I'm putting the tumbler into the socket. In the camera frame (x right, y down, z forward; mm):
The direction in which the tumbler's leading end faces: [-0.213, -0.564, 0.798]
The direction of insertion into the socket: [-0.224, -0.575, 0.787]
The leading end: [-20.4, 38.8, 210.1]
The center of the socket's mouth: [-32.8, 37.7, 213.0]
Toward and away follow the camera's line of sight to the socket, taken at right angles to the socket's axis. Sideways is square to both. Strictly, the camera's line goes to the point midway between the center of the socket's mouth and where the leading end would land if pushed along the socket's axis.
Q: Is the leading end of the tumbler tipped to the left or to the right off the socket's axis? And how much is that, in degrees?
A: Right, 1 degree
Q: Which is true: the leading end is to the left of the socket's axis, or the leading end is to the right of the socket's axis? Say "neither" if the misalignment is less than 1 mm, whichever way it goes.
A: Right
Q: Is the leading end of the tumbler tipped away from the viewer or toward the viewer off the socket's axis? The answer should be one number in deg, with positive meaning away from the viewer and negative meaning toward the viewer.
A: 1
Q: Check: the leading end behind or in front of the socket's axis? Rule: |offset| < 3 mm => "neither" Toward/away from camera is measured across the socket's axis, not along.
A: neither
